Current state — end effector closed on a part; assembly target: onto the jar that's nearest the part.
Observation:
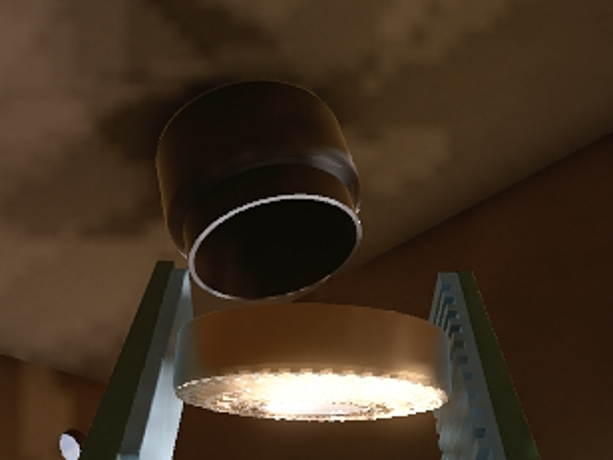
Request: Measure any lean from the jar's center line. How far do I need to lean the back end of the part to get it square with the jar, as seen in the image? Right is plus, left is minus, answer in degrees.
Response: 17°
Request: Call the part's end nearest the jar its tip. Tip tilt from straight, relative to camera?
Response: 11° toward the camera.
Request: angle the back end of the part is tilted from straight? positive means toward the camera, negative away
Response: -11°
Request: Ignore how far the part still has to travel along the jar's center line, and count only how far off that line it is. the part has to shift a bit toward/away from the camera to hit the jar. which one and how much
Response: away, 21 mm
